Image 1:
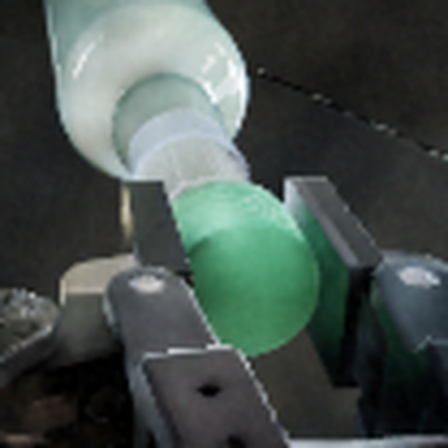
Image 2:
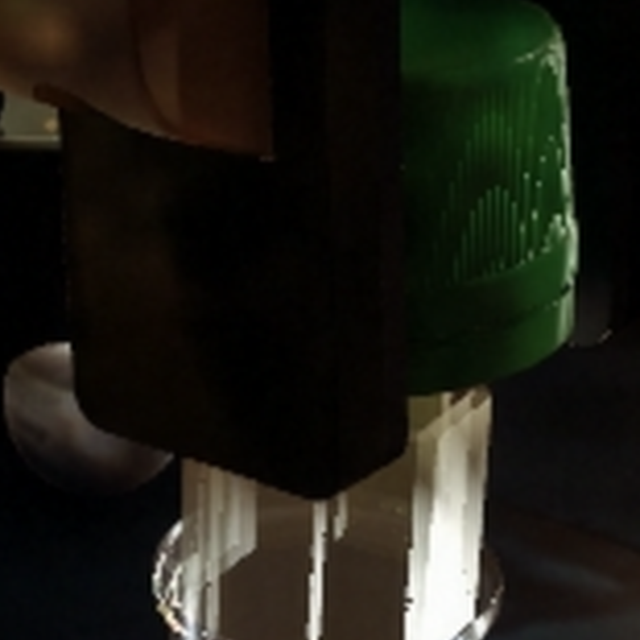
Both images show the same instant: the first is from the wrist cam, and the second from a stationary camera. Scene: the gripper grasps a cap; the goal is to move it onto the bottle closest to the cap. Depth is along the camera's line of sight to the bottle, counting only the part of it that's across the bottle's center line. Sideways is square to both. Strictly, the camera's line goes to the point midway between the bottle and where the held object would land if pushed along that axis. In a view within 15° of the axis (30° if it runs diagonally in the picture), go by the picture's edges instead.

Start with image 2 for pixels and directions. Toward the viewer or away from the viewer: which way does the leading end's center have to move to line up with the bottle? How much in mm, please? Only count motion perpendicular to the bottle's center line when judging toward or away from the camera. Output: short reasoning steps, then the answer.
Image 2: leading end at x=389, y=329, bottle at x=338, y=380
Image 1: leading end at x=223, y=241, bottle at x=205, y=223
Let g be the gap along the axis, d the offset away from image 2's camera, and s the offset to the right in image 2
s ≈ 3.2 mm
In image 2 it looks 3.6 mm out along the axis: 0.9 g + 0.43 d = 3.6
In image 1 it looks 1.8 mm across the axis (right is positive): 0.97 d + 0.22 s = 1.8
Solving: g = 3.5 mm, d = 1.1 mm
=> 1.1 mm toward
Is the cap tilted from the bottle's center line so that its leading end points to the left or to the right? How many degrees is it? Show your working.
Leading end at x=389, y=329
10 mm back along its center line: x=379, y=189
If it were straight, that would be at x=398, y=191
The difference has a component of 18.3 px to the left
At about 15.08 px/mm, that's 18.3 / 15.08 = 1.2 mm
Its rear end leans asin(1.2 / 10) = 7° that way, so its leading end points to the right
=> 7 deg right
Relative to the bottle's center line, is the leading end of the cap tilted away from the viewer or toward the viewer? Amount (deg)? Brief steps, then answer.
If it were straight, the cap would be seen about 66° from end-on
It's seen about 68° from end-on
Its rear end leans 68 - 66 = 2° away from the viewer, so its leading end points toward the viewer
=> 2 deg toward
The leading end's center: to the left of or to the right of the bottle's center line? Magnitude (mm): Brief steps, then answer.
Leading end at x=389, y=329, bottle at x=338, y=380
Gap along the axis ≈ 3.5 mm
Pushed straight on, it lands at x=386, y=376
Its miss has a component of 47.7 px to the right
Scale that way ≈ 14.71 px/mm
Offset = 47.7 / 14.71 = 3.2 mm
=> 3.2 mm right
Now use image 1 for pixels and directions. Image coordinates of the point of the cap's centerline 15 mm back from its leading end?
x=239, y=276
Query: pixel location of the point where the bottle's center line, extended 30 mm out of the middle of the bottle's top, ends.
x=242, y=316
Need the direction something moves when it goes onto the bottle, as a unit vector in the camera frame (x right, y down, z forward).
[-0.10, -0.42, 0.90]
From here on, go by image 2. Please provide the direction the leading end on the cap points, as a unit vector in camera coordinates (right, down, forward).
[0.07, 0.93, 0.35]
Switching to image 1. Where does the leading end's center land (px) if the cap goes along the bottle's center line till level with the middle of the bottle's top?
x=219, y=232
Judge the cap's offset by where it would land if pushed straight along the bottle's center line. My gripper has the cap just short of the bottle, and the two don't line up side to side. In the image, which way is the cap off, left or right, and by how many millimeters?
Right, 1.8 mm
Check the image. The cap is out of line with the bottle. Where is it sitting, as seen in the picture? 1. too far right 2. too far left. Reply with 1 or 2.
1
